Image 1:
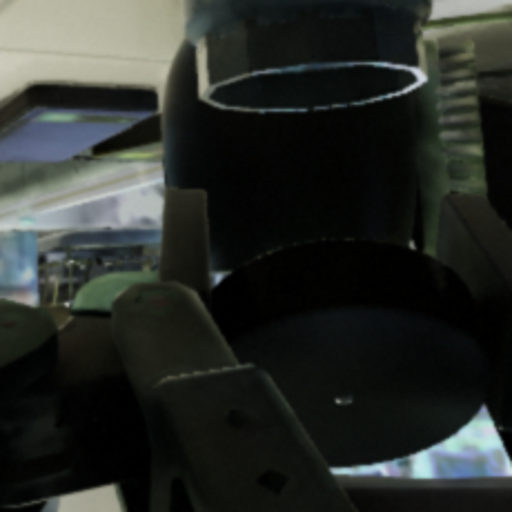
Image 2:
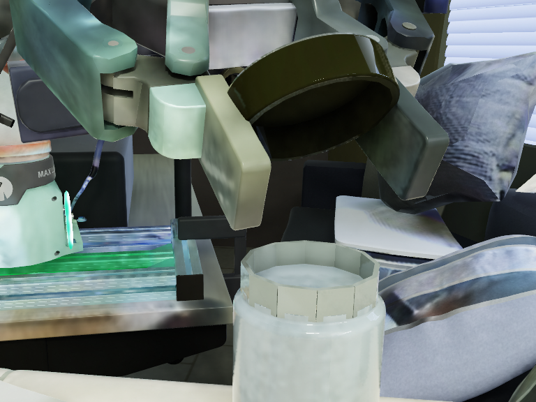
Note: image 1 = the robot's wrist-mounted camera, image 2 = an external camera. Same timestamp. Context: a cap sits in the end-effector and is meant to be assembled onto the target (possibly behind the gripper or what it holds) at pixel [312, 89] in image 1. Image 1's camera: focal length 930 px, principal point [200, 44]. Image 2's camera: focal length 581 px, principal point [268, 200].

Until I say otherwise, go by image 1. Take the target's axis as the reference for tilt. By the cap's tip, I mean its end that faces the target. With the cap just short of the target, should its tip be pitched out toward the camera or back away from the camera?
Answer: Out toward the camera
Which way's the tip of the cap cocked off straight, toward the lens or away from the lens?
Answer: Away
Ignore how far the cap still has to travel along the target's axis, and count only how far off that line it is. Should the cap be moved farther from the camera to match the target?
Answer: No
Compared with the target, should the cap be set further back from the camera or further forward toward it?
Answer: Further forward
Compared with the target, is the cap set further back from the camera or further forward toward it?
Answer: Further back
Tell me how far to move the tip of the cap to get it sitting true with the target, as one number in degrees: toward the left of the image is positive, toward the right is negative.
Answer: -2°
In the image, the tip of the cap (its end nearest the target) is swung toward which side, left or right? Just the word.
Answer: left
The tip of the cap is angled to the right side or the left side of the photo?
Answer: It is angled to the left side.
